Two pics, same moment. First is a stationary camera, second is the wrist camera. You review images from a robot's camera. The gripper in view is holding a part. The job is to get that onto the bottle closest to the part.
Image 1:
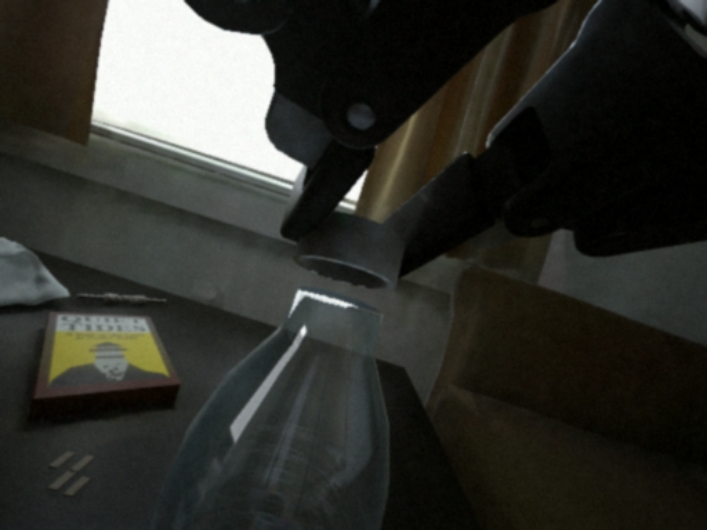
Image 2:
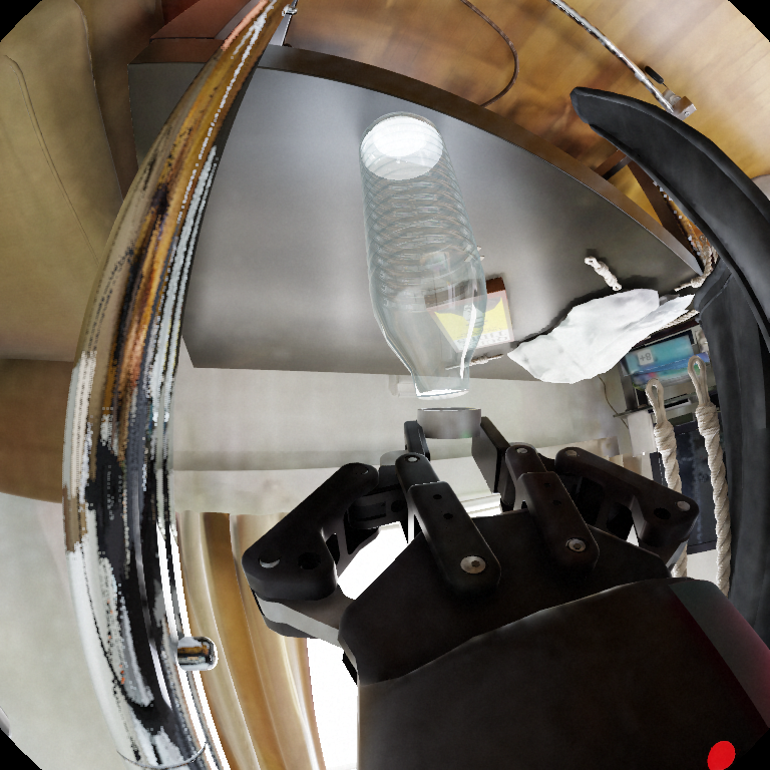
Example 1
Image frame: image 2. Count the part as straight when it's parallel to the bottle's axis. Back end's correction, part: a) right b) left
a
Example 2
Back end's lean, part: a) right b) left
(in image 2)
b
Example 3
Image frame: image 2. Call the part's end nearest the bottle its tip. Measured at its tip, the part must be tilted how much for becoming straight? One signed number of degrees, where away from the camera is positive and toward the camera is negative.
+14°
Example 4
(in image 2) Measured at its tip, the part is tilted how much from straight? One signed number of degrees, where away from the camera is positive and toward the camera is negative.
-14°
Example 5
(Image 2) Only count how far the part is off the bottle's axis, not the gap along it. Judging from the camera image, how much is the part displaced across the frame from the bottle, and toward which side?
1.6 mm toward the right
